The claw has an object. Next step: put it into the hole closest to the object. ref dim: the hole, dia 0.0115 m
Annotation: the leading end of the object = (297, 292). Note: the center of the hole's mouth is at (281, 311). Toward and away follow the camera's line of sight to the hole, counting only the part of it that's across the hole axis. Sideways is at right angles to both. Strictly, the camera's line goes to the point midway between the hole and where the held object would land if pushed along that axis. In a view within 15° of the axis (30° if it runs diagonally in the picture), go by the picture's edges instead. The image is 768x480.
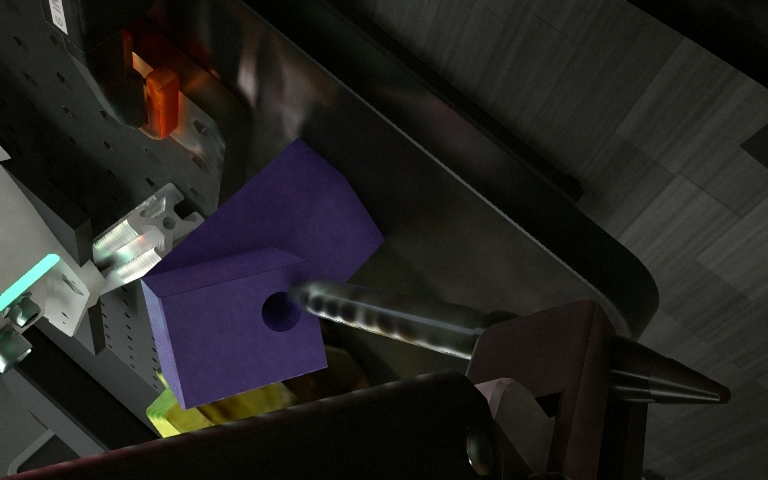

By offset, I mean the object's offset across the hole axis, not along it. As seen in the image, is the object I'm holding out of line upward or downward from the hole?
upward

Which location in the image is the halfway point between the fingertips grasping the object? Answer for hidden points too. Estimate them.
(561, 356)

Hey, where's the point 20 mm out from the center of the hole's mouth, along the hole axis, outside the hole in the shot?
(303, 325)

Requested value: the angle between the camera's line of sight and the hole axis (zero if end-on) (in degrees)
19°

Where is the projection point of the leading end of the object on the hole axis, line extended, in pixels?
(283, 312)

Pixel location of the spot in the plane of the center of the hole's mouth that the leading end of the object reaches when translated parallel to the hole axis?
(296, 291)

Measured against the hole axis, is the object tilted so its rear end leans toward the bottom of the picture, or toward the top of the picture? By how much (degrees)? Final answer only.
up, 5°

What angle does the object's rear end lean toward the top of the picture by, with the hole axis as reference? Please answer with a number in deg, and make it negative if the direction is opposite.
+5

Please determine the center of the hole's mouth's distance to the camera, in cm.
23.7 cm

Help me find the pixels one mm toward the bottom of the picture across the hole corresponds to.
3.6

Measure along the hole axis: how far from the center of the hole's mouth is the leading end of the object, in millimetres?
1.6 mm

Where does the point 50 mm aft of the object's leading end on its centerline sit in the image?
(381, 312)

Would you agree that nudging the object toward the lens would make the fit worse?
No

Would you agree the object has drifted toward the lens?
No

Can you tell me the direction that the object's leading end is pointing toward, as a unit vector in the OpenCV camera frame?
[-0.47, -0.04, 0.88]

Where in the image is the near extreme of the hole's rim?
(264, 302)

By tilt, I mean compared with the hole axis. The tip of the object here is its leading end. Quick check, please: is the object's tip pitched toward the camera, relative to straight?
Yes

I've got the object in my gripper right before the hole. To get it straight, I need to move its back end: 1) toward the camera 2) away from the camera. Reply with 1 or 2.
1

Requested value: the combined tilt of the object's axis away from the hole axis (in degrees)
6°
